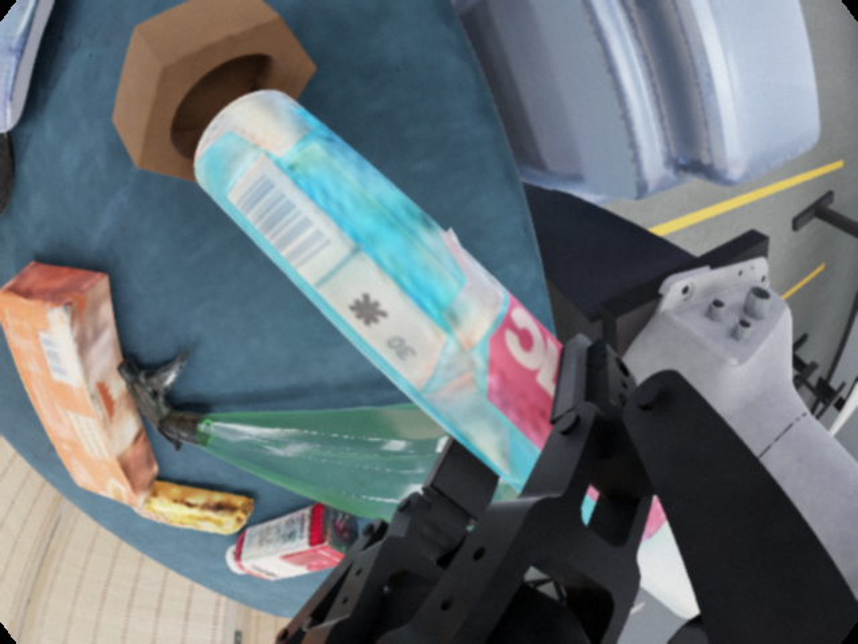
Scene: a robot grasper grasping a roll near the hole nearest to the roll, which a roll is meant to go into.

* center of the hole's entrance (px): x=230, y=109
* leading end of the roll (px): x=243, y=140
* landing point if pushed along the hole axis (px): x=230, y=124
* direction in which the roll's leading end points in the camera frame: [-0.72, -0.69, 0.00]
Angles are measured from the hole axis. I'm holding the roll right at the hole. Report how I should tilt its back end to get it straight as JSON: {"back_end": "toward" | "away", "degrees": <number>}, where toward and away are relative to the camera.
{"back_end": "away", "degrees": 7}
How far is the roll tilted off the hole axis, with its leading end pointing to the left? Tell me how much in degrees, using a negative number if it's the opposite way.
6
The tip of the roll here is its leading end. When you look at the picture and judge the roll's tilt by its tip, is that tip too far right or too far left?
The tip is too far left.
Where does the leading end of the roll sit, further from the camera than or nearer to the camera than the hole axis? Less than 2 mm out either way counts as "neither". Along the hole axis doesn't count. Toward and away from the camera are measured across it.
further
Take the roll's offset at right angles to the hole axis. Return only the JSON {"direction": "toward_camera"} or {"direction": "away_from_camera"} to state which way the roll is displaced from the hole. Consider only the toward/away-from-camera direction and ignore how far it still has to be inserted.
{"direction": "away_from_camera"}
